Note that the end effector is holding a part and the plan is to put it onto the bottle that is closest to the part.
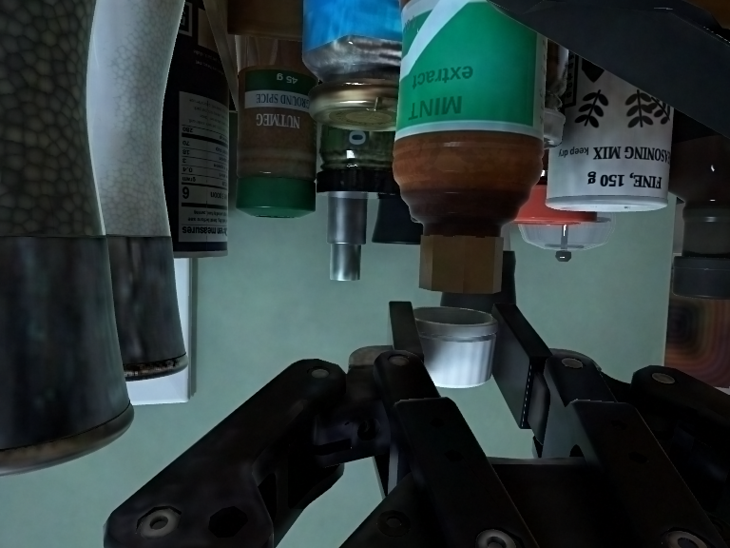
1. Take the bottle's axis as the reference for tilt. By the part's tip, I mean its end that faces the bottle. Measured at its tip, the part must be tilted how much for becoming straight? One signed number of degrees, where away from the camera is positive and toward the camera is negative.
+3°

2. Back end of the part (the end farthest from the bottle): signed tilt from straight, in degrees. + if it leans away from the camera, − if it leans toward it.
3°

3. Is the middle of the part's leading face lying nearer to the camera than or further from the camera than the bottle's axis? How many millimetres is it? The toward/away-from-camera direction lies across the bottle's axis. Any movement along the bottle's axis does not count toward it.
Can't tell exactly from this view: somewhere between 0.0 mm and 14.0 mm further. A closer look or another angle would help.
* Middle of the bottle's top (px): (459, 289)
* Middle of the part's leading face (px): (450, 315)
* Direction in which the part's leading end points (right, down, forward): [0.04, -0.99, -0.13]
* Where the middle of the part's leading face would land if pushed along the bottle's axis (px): (451, 287)
